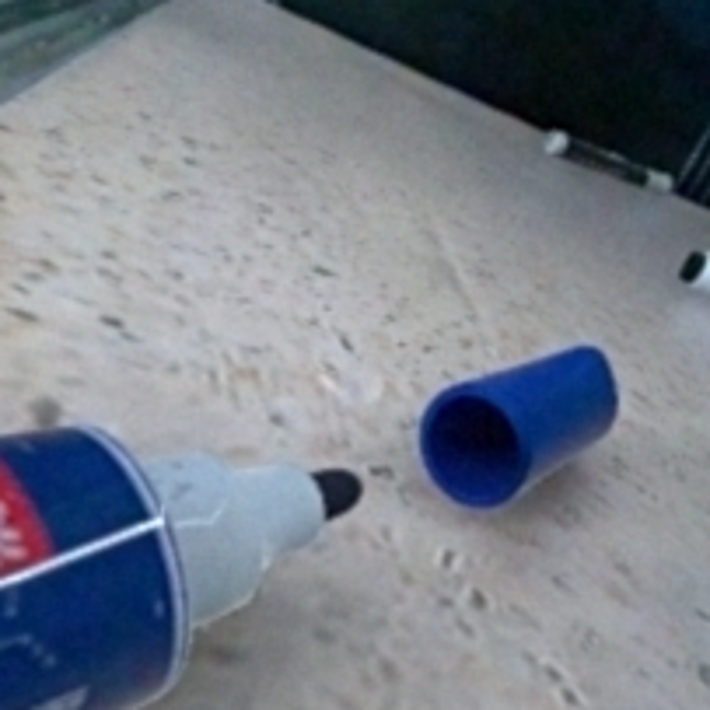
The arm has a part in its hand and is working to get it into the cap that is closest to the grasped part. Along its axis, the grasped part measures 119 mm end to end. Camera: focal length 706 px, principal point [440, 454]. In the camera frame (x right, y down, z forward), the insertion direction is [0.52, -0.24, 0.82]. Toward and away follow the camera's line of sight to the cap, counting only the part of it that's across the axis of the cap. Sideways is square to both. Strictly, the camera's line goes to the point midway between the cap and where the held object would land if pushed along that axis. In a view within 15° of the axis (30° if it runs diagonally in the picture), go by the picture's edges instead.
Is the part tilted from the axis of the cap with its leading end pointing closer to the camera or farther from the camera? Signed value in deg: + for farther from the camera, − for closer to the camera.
-3
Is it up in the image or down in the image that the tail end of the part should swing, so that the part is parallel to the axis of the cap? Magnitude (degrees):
5 deg down
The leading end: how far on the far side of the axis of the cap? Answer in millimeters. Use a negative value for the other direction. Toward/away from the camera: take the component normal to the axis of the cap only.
-2
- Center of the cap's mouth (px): [471, 447]
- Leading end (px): [357, 484]
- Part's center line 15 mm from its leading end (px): [220, 528]
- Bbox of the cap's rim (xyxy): [427, 395, 518, 497]
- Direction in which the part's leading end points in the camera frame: [0.59, -0.18, 0.78]
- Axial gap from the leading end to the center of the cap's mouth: 23 mm
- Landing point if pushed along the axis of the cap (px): [476, 432]
